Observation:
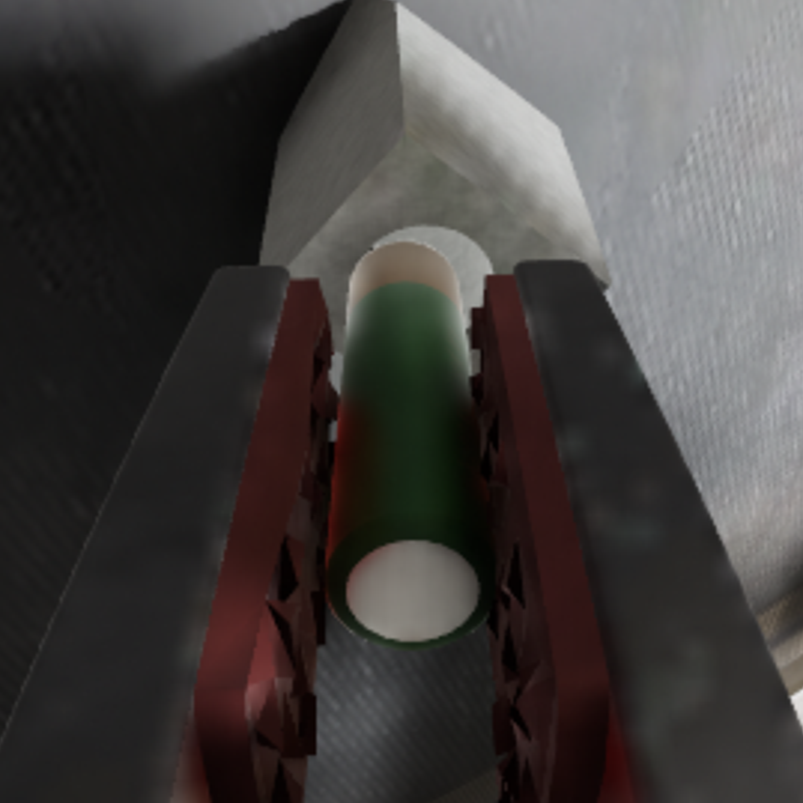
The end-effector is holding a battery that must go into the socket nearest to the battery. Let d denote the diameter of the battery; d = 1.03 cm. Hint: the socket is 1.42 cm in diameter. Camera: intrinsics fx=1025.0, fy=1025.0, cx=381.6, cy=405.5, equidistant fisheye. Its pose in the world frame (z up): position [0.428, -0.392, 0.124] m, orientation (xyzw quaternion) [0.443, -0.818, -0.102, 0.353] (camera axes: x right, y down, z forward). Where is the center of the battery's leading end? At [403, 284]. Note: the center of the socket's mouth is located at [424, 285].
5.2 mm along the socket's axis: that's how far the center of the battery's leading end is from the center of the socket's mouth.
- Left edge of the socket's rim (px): [353, 290]
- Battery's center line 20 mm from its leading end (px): [406, 387]
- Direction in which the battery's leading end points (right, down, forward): [0.01, -0.50, 0.86]
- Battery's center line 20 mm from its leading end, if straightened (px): [410, 426]
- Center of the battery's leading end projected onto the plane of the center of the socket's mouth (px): [402, 255]
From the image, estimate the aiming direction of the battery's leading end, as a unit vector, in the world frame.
[-0.25, -0.43, -0.87]
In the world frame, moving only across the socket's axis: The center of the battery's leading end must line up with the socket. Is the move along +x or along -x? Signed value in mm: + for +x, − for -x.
-4.2
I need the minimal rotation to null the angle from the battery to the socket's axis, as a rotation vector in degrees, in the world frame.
[-3, -9, 5]
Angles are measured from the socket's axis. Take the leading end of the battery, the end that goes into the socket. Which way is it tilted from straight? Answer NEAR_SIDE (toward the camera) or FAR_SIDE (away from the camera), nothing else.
FAR_SIDE
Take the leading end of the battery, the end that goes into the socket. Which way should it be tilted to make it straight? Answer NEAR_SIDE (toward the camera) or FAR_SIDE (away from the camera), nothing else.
NEAR_SIDE
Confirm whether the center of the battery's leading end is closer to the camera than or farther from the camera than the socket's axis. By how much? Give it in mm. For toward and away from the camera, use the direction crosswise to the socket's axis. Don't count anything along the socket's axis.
3.8 mm closer
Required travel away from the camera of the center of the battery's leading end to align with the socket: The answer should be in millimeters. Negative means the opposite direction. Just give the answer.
+3.8
